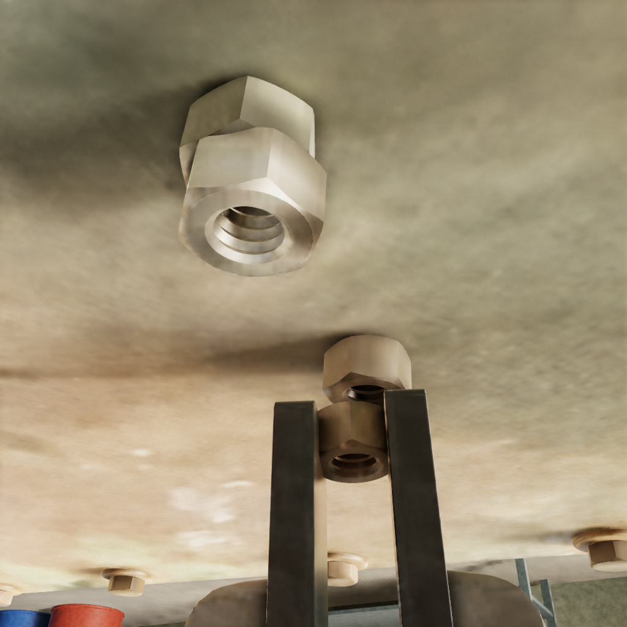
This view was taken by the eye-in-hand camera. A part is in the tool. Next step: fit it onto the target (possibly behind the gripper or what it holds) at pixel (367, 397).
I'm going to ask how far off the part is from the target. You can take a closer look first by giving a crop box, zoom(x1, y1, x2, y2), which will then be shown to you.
zoom(270, 320, 460, 510)
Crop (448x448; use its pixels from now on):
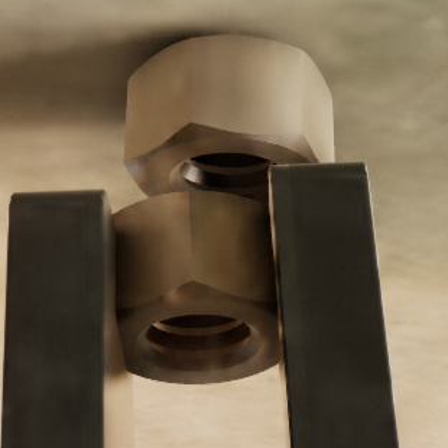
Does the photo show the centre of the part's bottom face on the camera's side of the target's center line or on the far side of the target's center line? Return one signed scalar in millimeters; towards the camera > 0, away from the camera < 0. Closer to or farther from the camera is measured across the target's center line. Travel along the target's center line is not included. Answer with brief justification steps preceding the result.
Leading end at (193, 238), target at (229, 181)
Gap along the axis ≈ 3.1 mm
Pushed straight on, it lands at (194, 201)
Its miss has a component of 20.4 px away from the camera
Scale that way ≈ 5.91 px/mm
Offset = 20.4 / 5.91 = 3.5 mm
Answer: -3.5
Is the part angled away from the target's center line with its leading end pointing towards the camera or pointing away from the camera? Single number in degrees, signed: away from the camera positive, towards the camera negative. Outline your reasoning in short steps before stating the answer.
If it were straight, the part would be seen about 65° from end-on
It's seen about 60° from end-on
Its back end leans 65 - 60 = 5° towards the camera, so its leading end points away from the camera
Answer: 5
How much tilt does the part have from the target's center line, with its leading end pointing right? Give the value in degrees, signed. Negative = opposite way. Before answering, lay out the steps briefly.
Leading end at (193, 238)
10 mm back along its center line: (199, 359)
If it were straight, that would be at (191, 364)
The difference has a component of 8.4 px right
At about 13.82 px/mm, that's 8.4 / 13.82 = 0.6 mm
Its back end leans asin(0.6 / 10) = 3° that way, so its leading end points left
Answer: -3
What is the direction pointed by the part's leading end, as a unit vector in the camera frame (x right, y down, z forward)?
[0.00, -0.77, 0.64]
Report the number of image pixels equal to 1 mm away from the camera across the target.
6.1
